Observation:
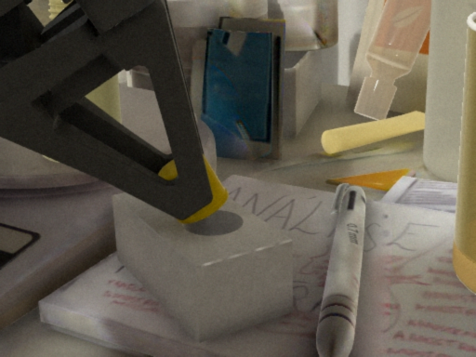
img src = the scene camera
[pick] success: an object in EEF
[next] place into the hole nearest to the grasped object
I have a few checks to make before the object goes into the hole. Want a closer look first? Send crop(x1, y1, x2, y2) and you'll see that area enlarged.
crop(130, 170, 270, 310)
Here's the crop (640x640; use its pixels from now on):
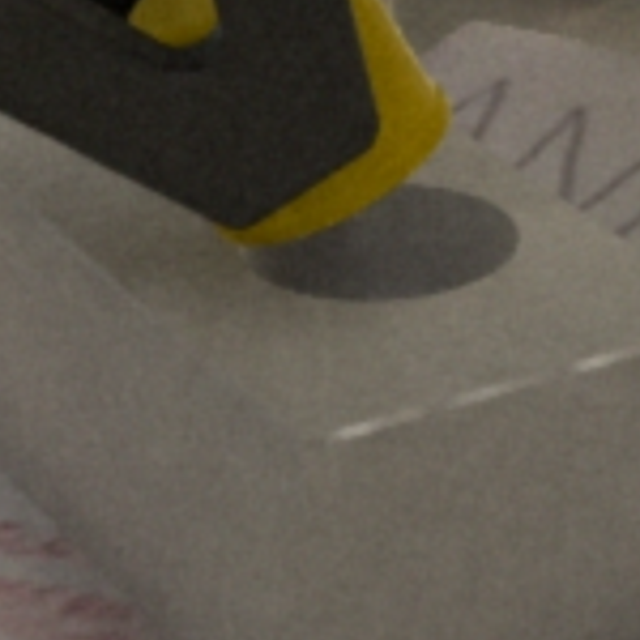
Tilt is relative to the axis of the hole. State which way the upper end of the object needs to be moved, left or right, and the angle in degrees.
Right, 24 degrees
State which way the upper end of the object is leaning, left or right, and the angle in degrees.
Left, 24 degrees
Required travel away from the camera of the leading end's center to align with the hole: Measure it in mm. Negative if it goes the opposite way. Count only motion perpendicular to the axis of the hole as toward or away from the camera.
0.8
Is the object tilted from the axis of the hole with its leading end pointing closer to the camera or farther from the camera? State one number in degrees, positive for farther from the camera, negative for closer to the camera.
1
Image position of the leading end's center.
(333, 166)
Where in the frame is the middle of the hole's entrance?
(379, 240)
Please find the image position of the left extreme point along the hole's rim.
(239, 247)
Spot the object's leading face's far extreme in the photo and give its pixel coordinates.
(330, 113)
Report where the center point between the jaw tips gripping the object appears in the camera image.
(301, 126)
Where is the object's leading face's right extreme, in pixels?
(452, 110)
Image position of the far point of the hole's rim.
(376, 184)
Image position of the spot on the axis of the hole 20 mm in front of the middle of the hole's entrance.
(369, 15)
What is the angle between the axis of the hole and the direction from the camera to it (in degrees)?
65°
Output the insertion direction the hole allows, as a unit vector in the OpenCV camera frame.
[0.03, 0.93, 0.37]
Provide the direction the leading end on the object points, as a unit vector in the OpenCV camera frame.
[0.44, 0.82, 0.37]
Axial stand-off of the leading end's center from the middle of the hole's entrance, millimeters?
7.2 mm
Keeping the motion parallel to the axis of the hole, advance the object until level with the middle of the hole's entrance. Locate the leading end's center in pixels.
(337, 247)
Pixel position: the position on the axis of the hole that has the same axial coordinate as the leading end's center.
(376, 160)
